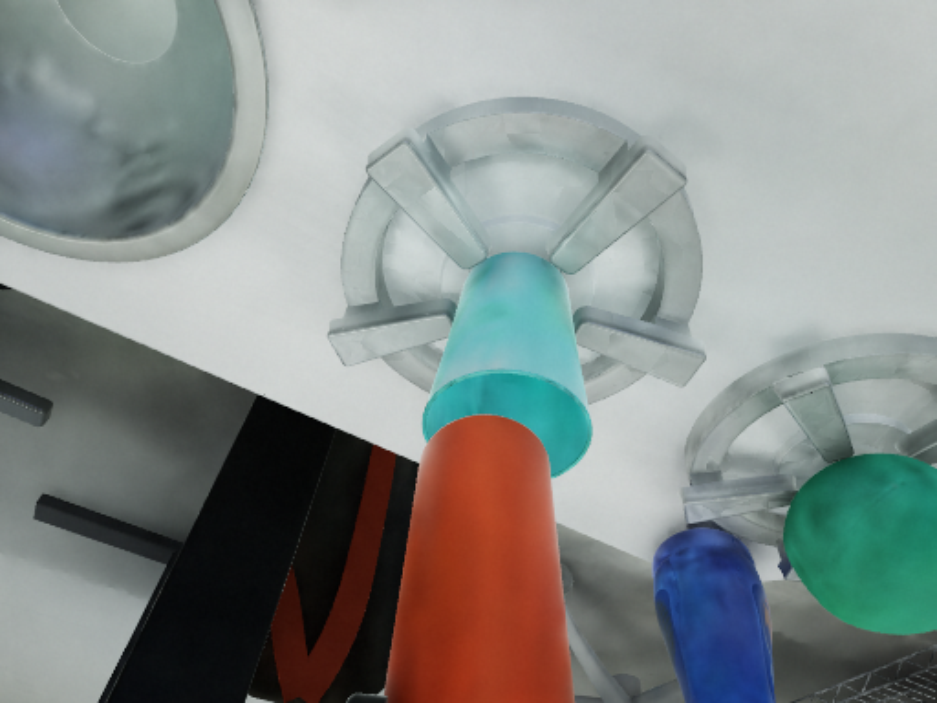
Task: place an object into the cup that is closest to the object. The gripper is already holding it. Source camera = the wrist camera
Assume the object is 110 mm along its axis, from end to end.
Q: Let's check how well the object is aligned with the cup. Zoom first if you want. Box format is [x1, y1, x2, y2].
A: [160, 123, 740, 703]
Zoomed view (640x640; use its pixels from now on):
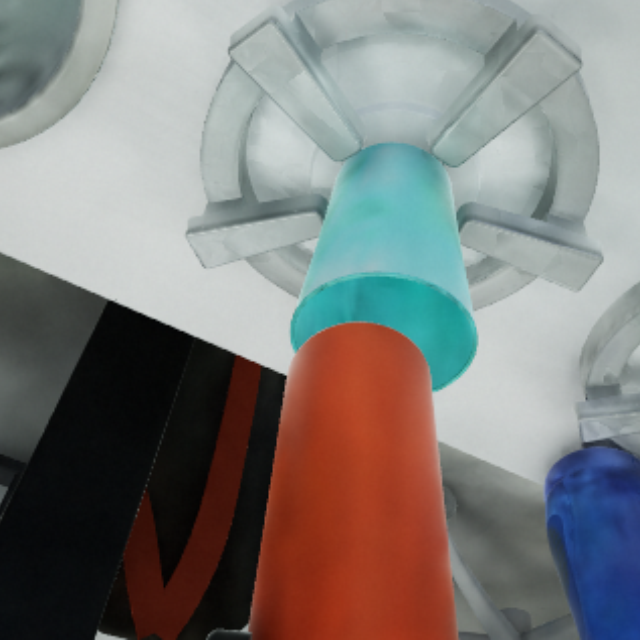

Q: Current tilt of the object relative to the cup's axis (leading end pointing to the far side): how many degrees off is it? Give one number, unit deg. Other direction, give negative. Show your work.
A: If it were straight, the object would be seen about 51° from end-on
It's seen about 38° from end-on
Its tail end leans 51 - 38 = 13° to the near side, so its leading end points to the far side
So: +13

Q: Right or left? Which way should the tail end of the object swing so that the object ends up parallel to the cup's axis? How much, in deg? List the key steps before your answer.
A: Leading end at (358, 379)
50 mm back along its center line: (362, 551)
If it were straight, that would be at (338, 586)
The difference has a component of 21.4 px right
At about 5.41 px/mm, that's 21.4 / 5.41 = 4.0 mm
Its tail end leans asin(4.0 / 50) = 5° that way, so its leading end points left
So: 5° left

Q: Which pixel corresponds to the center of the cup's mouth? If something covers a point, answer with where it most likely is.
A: (382, 342)

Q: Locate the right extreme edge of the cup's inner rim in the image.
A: (472, 350)

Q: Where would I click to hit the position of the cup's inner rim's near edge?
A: (388, 276)

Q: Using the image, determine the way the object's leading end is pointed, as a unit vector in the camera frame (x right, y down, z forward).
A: [0.01, -0.46, 0.89]
